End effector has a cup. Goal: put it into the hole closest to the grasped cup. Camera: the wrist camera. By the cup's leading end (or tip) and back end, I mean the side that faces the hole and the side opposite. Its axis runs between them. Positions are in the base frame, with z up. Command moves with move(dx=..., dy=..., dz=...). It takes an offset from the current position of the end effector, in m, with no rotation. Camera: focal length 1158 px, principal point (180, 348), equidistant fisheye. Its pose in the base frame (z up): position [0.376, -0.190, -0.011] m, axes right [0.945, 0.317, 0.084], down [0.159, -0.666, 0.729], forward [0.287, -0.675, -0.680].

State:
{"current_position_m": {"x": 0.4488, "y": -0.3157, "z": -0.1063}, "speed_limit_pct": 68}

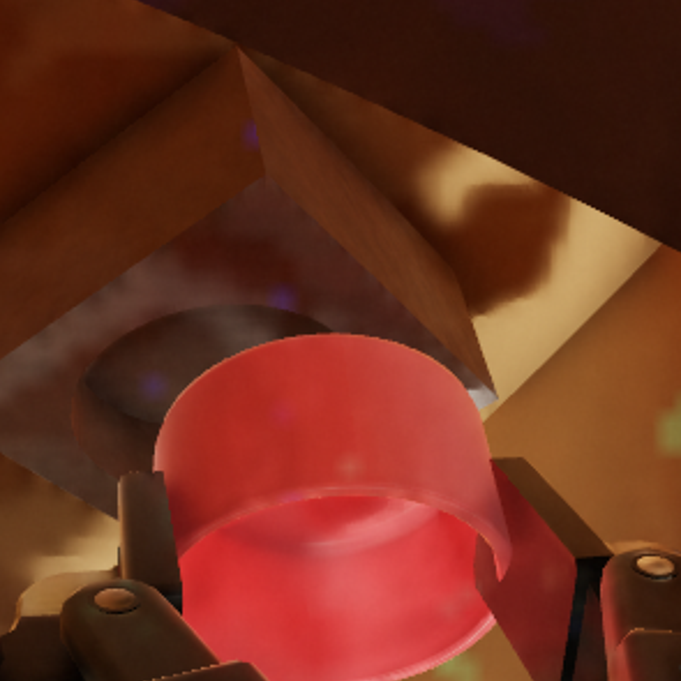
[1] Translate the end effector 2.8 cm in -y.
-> move(dx=0.0000, dy=-0.0280, dz=0.0000)
